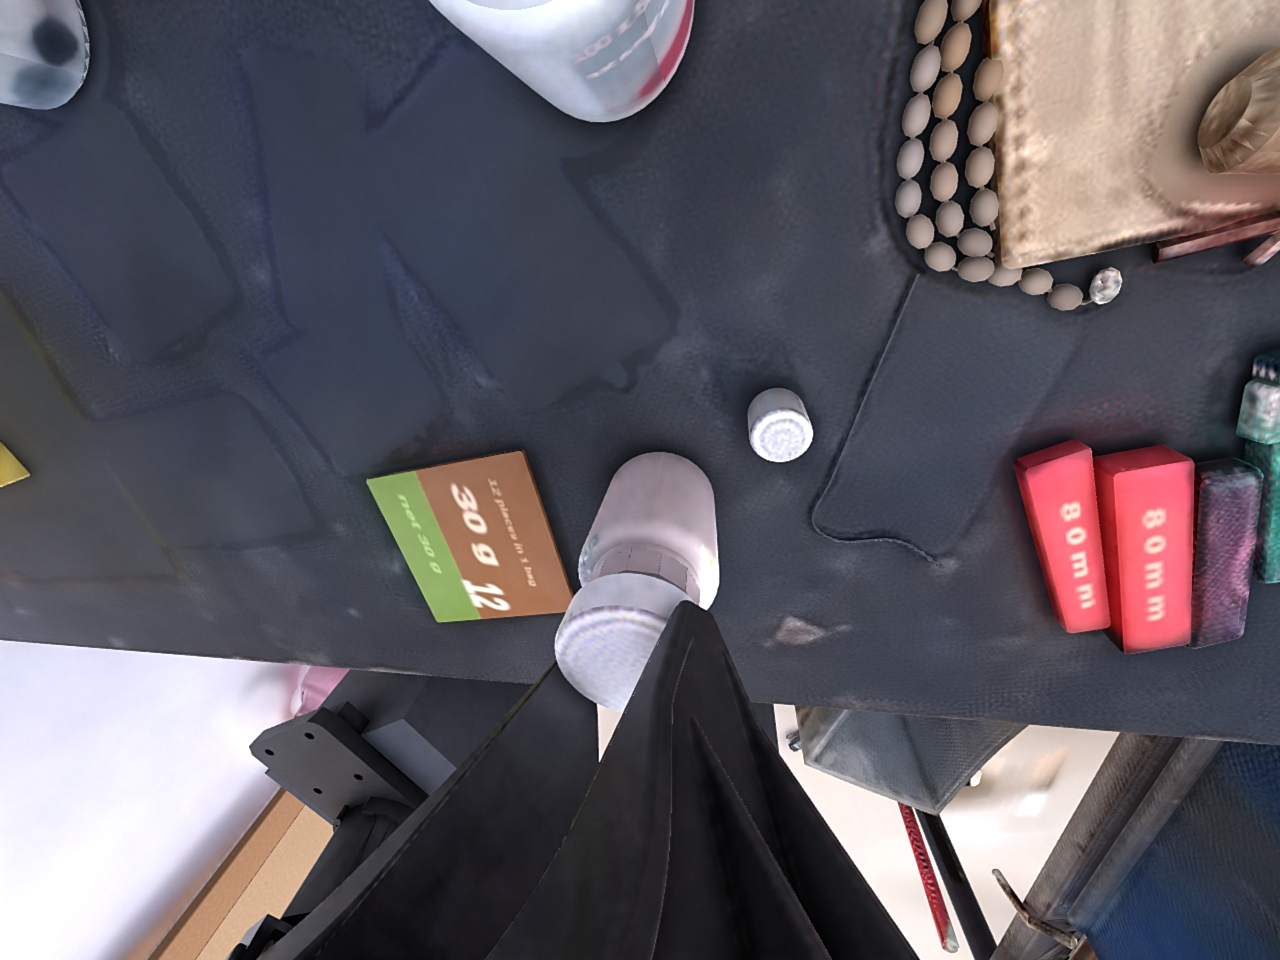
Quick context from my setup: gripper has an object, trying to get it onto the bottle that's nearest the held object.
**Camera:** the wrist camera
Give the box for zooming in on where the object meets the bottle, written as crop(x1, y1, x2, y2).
crop(500, 510, 720, 730)
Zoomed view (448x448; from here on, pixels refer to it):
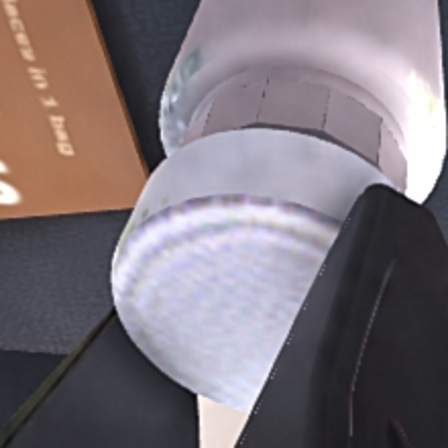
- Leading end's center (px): (281, 236)
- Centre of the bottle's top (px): (283, 221)
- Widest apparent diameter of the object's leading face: 291 px
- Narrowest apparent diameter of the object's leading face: 209 px
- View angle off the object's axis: 45°
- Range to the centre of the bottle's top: 13.8 cm
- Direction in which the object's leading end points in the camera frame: [0.18, -0.46, 0.87]
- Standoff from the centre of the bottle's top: 3.1 mm
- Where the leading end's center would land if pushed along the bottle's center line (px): (285, 220)

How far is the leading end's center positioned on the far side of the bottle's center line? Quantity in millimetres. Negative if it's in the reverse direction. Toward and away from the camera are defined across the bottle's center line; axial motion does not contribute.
-0.3

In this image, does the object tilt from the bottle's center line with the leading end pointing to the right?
Yes

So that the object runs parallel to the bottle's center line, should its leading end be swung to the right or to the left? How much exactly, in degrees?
2° left
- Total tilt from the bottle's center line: 3°
